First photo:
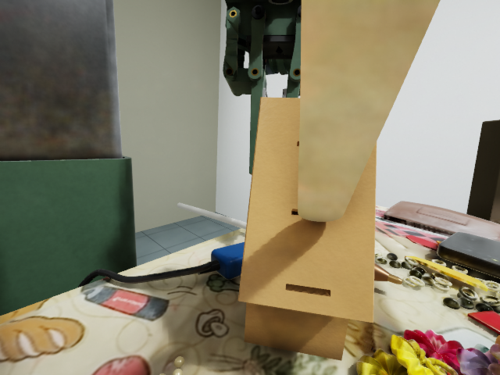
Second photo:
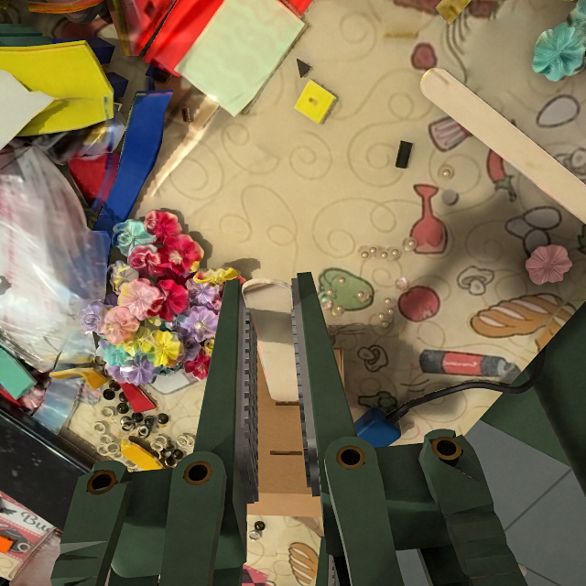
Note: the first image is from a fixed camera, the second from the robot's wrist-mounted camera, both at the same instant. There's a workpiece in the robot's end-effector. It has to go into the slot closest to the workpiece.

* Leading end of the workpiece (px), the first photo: (318, 219)
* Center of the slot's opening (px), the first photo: (312, 213)
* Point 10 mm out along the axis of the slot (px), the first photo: (316, 211)
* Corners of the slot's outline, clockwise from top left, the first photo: (291, 208), (334, 212), (334, 218), (291, 214)
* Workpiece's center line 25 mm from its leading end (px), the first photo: (325, 185)
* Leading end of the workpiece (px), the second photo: (286, 400)
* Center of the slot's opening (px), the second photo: (290, 403)
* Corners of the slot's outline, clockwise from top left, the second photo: (275, 401), (305, 402), (305, 405), (275, 405)
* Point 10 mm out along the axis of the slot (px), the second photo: (288, 392)
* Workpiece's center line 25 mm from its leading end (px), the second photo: (284, 387)
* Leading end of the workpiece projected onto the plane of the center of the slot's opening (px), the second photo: (286, 400)
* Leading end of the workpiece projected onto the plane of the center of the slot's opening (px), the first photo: (318, 219)
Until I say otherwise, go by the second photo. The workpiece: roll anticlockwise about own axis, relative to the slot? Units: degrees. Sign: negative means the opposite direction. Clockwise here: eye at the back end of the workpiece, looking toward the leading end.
1.3
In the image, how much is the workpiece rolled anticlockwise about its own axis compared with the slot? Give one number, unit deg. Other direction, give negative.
1.3
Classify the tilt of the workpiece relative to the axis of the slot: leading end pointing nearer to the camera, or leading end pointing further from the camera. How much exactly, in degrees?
19.1° further
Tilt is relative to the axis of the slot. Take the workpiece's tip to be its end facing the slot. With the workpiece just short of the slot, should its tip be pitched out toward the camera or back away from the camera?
Out toward the camera
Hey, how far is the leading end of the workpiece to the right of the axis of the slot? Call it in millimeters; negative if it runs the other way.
-1.6
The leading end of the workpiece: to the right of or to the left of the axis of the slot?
Left
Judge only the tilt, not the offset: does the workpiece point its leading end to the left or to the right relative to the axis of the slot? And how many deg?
0.4° left
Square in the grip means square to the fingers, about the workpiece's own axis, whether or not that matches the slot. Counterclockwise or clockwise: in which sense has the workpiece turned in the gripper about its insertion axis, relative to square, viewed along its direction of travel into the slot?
Clockwise
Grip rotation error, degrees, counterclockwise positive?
-6.5°
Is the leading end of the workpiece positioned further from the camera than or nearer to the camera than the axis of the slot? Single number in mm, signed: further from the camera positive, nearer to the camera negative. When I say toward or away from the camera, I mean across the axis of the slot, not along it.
2.4
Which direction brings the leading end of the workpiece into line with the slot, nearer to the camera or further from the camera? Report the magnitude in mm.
2.4 mm nearer
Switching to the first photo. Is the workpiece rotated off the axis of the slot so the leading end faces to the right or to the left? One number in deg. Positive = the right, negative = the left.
2.9
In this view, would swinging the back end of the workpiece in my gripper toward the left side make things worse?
Yes
